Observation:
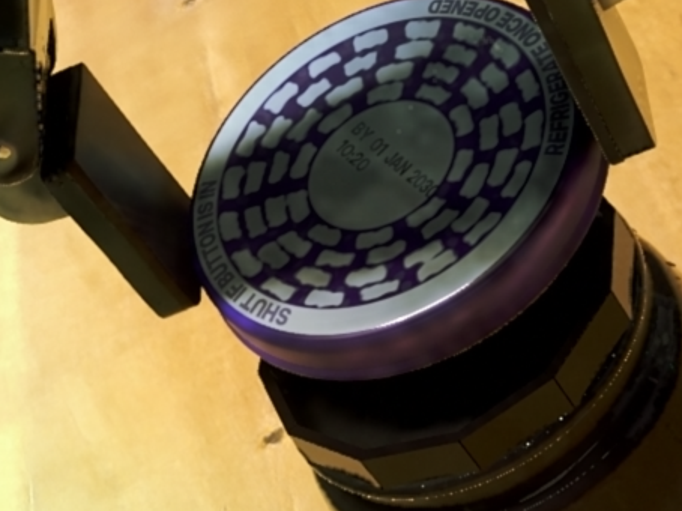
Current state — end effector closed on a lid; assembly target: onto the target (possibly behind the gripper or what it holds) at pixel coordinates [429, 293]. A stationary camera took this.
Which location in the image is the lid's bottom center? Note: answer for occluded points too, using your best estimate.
[400, 192]
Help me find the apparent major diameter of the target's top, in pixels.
396 px
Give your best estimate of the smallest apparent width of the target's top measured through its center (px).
258 px
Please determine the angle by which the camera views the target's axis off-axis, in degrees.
49°
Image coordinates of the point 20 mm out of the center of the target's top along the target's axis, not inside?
[367, 209]
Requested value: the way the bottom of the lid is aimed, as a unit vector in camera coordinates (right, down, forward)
[0.49, 0.55, 0.68]
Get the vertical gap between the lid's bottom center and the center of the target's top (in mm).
10 mm
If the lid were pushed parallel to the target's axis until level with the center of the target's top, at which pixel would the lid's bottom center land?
[429, 233]
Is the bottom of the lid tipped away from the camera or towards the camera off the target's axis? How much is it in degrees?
away, 8°
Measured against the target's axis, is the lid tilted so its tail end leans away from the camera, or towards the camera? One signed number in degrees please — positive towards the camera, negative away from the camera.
8
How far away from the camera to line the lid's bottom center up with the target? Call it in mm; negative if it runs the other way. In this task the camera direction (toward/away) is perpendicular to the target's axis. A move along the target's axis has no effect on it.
-12
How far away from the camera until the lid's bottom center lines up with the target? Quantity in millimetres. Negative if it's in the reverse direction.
-12
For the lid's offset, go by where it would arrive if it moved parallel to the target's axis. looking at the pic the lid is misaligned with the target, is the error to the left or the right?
to the right
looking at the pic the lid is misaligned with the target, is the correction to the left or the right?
to the left
